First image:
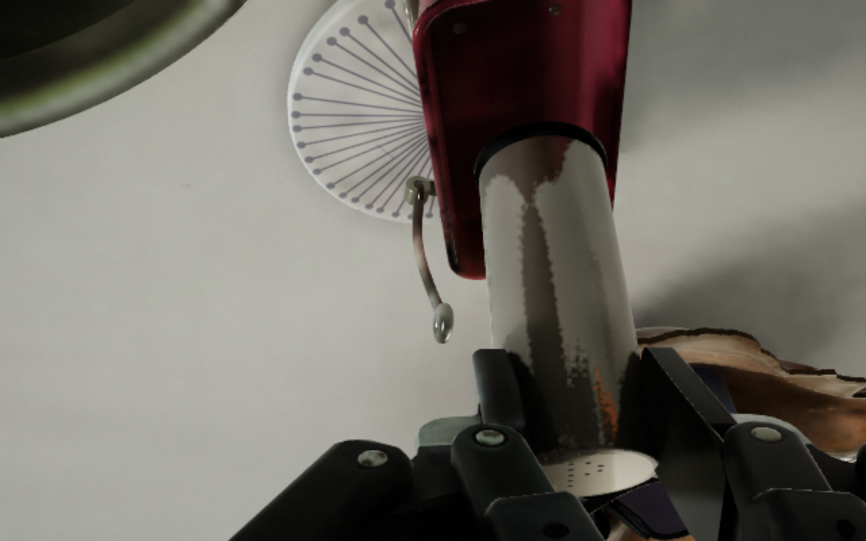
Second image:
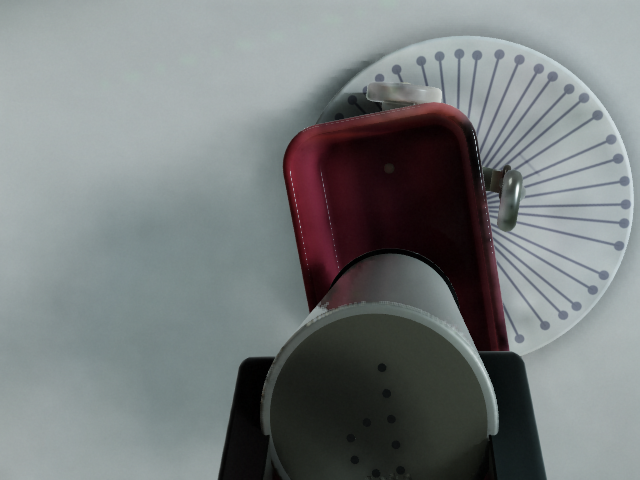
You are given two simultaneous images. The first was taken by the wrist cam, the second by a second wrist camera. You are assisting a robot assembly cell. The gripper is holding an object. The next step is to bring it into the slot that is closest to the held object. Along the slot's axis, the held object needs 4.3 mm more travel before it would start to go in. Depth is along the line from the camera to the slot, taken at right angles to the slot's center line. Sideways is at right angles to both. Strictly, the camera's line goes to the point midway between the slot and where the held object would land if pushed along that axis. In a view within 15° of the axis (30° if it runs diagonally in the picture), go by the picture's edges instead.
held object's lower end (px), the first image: x=539, y=165
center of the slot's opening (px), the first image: x=527, y=155
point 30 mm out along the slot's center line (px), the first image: x=553, y=241
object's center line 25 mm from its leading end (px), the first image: x=549, y=244
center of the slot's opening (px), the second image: x=401, y=309
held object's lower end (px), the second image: x=391, y=314
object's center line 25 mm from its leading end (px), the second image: x=388, y=334
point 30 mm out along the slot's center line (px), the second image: x=386, y=345
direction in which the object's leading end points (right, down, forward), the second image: [0.13, -0.06, 0.99]
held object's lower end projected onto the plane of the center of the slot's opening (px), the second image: x=393, y=310
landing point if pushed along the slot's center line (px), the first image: x=535, y=154
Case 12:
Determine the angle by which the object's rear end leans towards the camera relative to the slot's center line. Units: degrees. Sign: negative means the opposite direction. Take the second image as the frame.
7.4
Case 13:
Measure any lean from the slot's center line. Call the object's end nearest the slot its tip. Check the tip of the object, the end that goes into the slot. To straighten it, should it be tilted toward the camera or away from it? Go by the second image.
Toward the camera
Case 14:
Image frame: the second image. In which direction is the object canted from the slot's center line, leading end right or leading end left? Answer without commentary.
left
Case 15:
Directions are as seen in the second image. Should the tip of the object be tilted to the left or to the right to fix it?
The tip should be tilted to the right.
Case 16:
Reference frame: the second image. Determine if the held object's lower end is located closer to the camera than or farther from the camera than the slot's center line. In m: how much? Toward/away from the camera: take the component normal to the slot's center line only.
0.001 m farther
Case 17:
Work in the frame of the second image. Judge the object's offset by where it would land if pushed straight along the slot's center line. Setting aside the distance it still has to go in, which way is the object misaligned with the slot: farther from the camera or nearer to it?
Farther
